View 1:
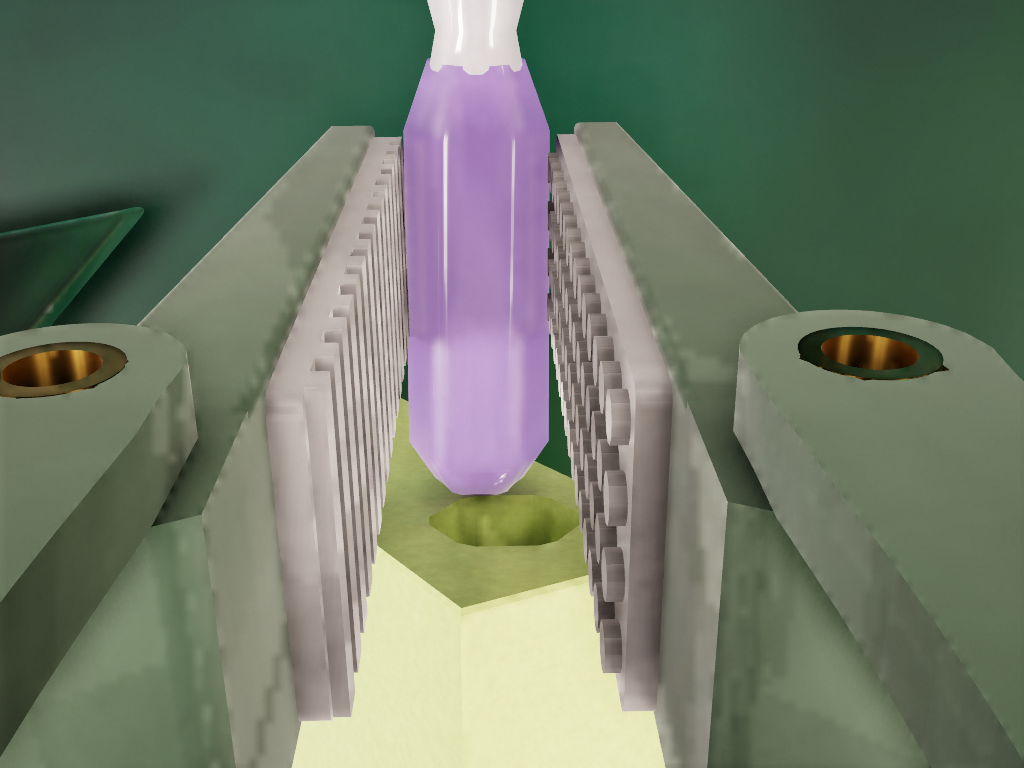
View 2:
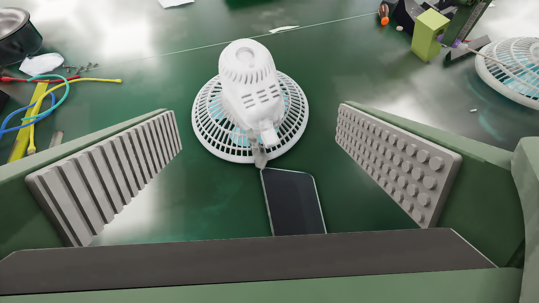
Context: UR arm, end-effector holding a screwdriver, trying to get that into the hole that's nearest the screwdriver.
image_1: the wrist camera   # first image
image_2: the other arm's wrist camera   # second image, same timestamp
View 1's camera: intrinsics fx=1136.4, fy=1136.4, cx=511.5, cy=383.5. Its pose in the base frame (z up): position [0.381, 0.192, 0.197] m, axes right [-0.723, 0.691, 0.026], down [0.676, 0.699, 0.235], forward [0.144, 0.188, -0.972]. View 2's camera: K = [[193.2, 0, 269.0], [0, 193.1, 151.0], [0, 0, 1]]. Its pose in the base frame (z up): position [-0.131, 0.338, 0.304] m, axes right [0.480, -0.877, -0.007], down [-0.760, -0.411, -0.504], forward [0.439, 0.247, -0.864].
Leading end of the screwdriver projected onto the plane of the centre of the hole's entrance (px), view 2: (438, 36)
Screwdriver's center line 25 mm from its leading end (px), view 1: (477, 274)
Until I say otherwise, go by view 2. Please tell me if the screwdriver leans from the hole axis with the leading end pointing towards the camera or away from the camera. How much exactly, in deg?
5° away
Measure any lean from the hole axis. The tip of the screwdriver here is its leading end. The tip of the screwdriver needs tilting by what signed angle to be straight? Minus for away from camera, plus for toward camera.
+5°
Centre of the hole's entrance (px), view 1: (505, 519)
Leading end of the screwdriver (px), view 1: (479, 474)
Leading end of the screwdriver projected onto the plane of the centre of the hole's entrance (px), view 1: (479, 497)
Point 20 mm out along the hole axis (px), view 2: (446, 38)
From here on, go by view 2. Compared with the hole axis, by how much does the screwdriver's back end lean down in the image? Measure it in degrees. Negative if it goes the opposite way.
-9
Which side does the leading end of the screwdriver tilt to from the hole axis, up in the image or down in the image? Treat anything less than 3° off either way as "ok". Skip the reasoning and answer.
Down
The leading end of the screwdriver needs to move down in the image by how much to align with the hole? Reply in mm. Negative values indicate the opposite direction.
-5.4
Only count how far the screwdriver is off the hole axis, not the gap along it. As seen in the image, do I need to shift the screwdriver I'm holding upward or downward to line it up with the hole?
upward
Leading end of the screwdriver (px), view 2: (439, 37)
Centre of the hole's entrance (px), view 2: (439, 33)
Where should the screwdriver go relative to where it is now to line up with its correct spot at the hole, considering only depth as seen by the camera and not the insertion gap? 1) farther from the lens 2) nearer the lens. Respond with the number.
2
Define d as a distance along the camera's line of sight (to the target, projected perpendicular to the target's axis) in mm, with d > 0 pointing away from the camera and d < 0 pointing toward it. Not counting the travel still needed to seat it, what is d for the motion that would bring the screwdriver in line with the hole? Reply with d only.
-6.0
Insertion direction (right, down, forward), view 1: [0.01, 0.97, 0.24]
